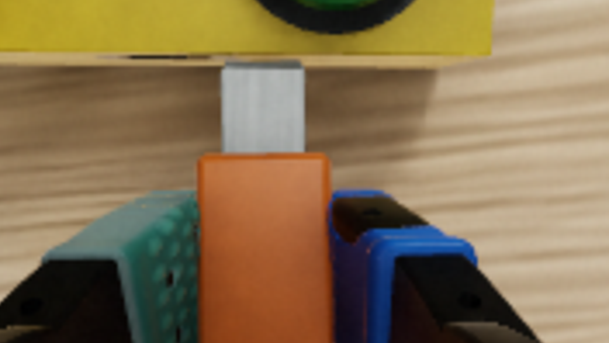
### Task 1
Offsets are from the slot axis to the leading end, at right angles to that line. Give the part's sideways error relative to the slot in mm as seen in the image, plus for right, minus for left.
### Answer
+15.3 mm

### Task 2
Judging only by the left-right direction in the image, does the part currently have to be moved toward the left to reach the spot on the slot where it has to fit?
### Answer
Yes

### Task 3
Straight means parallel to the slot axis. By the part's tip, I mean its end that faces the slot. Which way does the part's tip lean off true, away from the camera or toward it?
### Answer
Away
